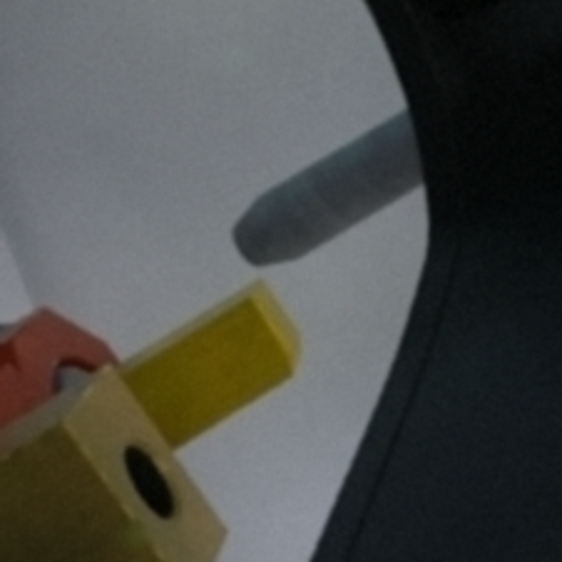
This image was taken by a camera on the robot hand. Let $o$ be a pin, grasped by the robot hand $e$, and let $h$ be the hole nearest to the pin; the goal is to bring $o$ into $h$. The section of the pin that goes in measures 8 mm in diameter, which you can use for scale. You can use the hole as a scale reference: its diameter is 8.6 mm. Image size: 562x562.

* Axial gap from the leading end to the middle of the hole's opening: 21.6 mm
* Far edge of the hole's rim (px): [164, 470]
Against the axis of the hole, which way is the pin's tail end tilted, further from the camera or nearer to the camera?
Nearer
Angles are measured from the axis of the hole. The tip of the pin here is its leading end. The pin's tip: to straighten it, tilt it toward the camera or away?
Toward, by 7°.
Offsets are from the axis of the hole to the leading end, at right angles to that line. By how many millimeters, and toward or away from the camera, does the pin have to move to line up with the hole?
7.9 mm away from the camera.
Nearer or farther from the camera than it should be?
nearer
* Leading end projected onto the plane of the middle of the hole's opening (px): [46, 368]
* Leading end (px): [245, 247]
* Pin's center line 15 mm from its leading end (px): [372, 171]
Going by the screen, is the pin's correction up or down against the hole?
The correction is down on the screen.
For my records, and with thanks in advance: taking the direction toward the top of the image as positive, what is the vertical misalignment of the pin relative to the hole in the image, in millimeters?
+15.8 mm
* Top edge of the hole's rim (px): [129, 445]
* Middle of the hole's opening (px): [151, 480]
